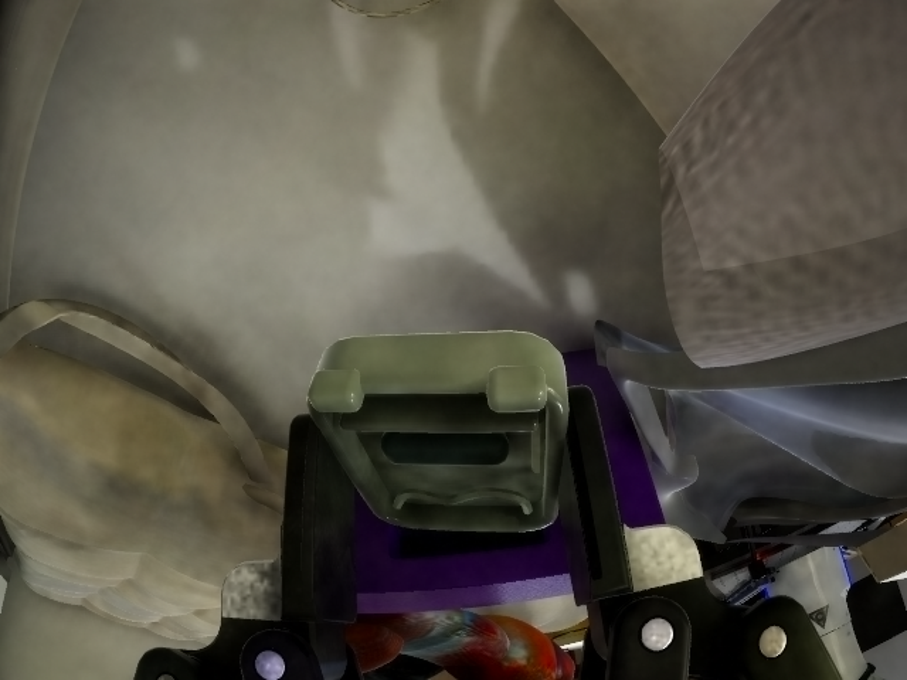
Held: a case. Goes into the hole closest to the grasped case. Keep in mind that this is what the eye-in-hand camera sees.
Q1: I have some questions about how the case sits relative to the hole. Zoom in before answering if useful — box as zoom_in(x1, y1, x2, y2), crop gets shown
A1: zoom_in(260, 290, 600, 630)
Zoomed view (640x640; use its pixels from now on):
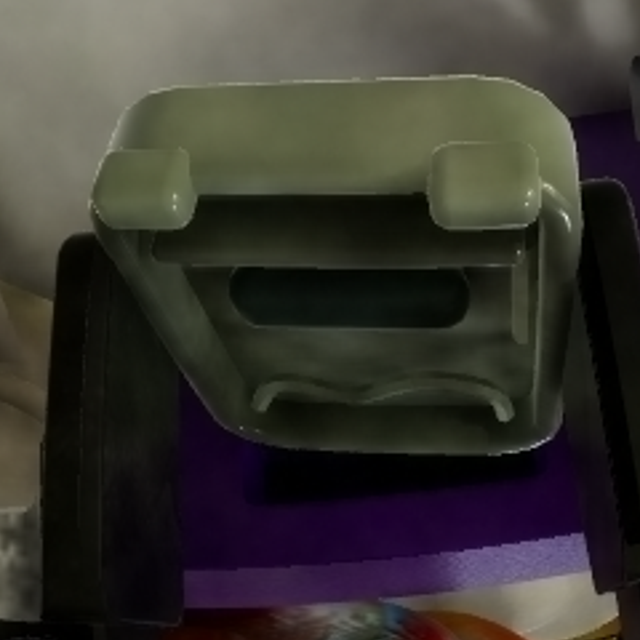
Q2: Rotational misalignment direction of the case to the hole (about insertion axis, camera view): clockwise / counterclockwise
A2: clockwise
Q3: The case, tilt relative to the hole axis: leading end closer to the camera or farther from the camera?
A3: closer
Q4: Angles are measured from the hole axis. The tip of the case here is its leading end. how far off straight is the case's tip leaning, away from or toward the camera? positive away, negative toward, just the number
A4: -3°
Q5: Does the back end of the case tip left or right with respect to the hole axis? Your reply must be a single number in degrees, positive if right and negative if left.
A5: -1
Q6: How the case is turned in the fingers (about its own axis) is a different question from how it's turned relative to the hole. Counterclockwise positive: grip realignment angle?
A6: +9°
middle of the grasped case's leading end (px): [395, 418]
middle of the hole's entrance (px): [392, 454]
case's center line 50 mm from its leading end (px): [333, 171]
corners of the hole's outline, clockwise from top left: [243, 429], [535, 397], [549, 473], [243, 506]
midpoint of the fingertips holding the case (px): [346, 244]
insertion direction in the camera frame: [0.11, 0.68, 0.72]
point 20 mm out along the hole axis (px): [379, 402]
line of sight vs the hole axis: 20 deg
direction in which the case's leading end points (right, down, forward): [0.13, 0.71, 0.69]
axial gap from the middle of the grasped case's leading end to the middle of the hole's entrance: 14.3 mm
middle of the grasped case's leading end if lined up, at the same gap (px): [383, 418]
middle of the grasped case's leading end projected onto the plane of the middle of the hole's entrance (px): [403, 454]
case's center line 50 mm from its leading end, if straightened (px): [347, 192]
